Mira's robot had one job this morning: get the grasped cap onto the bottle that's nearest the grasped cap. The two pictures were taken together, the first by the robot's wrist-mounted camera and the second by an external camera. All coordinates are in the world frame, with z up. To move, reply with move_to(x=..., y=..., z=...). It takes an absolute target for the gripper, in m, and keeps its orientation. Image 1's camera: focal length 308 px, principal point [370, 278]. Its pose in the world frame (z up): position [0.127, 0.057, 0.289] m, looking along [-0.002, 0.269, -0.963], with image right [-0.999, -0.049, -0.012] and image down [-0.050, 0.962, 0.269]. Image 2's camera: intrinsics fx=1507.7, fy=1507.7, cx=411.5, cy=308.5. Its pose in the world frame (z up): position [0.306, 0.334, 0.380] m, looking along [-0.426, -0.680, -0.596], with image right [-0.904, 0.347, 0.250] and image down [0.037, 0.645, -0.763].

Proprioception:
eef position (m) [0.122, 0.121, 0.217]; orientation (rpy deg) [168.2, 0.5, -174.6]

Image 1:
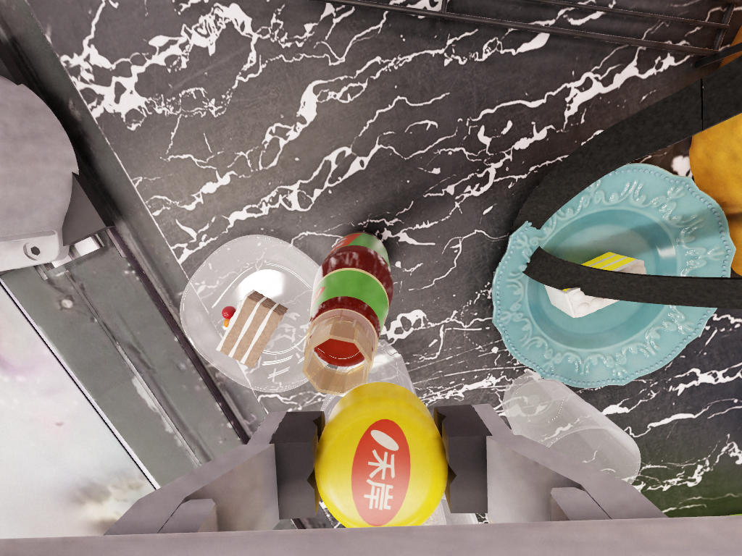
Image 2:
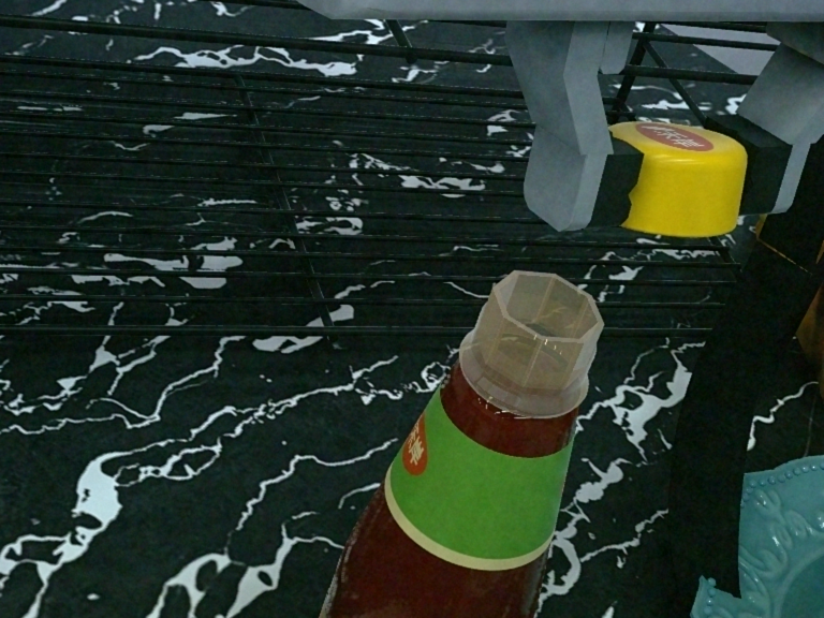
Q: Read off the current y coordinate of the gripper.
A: 0.121

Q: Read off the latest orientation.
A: [168.2, 0.5, -174.6]

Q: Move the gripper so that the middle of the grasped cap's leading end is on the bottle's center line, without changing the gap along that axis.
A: move_to(x=0.138, y=0.117, z=0.217)
